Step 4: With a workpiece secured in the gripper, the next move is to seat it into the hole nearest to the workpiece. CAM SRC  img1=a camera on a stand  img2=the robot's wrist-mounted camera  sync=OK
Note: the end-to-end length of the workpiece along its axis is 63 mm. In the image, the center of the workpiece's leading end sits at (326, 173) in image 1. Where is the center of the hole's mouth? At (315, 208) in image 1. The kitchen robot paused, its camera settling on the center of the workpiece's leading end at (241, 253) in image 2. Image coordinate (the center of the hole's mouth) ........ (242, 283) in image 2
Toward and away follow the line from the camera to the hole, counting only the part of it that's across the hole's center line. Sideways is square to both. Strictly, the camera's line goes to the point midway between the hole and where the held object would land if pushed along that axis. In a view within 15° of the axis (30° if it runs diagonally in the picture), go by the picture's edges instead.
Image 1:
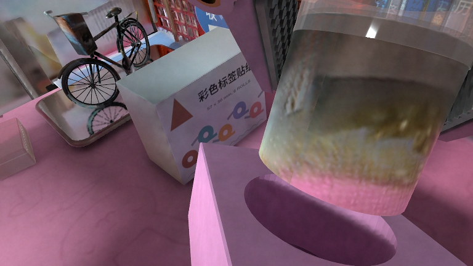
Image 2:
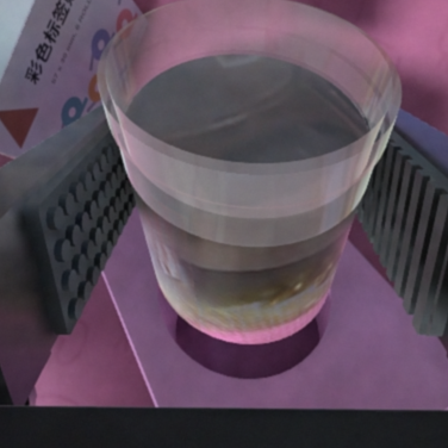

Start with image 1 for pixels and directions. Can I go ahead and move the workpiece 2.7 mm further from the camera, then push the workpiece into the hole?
Not yet. That move goes the wrong way. Tilt the workpiece's tail end 3.0° to the left, pivoting on its leading end. Move the workpiece 2.7 mm nearer to the camera. Then push it straight in.
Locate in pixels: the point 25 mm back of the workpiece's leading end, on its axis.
(350, 107)
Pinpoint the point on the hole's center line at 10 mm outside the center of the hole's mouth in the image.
(322, 183)
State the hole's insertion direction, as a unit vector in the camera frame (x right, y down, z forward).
[-0.19, 0.95, 0.26]
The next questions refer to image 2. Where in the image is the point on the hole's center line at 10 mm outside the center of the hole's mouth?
(240, 266)
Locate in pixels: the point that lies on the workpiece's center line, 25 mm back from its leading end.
(242, 197)
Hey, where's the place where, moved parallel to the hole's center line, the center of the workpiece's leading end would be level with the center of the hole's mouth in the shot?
(243, 275)
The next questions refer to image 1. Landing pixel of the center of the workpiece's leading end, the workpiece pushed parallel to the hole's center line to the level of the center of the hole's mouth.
(316, 205)
